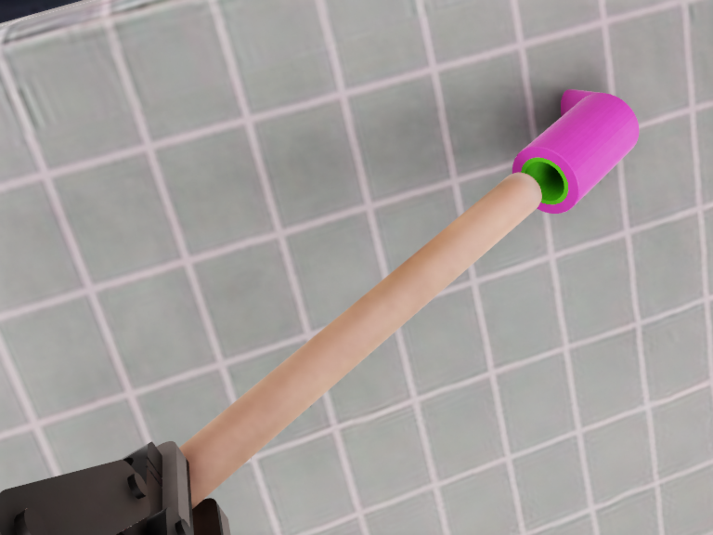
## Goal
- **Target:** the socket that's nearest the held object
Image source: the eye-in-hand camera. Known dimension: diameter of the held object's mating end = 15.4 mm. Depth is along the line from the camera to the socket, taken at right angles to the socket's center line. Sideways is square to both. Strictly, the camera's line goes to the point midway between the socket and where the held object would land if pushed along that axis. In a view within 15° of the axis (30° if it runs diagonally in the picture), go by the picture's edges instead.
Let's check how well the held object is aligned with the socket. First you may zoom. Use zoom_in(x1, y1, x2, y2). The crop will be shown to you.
zoom_in(410, 110, 570, 270)
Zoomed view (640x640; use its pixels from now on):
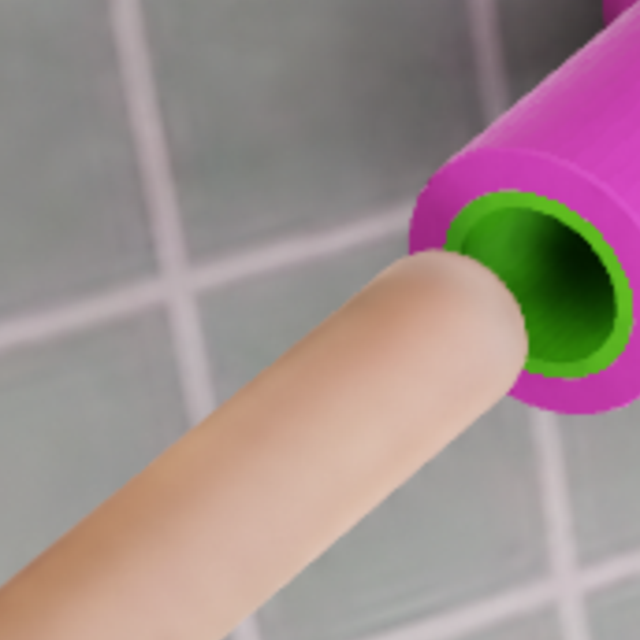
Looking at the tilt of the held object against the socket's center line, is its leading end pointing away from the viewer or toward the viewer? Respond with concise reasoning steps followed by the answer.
If it were straight, the held object would be seen about 45° from end-on
It's seen about 51° from end-on
Its rear end leans 51 - 45 = 6° away from the viewer, so its leading end points toward the viewer
=> toward
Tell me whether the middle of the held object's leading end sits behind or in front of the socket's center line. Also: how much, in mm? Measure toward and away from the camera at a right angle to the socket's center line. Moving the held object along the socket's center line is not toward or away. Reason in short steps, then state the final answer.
Leading end at (474, 306), socket at (536, 286)
Gap along the axis ≈ 7.1 mm
Pushed straight in, it lands at (517, 268)
Its miss has a component of 1.5 px away from the viewer
Scale that way ≈ 8.14 px/mm
Offset = 1.5 / 8.14 = 0.2 mm
=> 0.2 mm behind
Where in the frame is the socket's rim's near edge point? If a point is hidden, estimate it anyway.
(587, 241)
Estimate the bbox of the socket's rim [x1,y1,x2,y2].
[459, 207, 616, 363]
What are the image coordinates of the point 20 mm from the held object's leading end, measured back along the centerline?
(333, 425)
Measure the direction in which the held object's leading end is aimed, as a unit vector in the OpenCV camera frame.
[0.71, -0.57, 0.42]
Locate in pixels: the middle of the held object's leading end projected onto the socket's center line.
(494, 324)
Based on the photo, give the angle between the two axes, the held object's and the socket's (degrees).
6
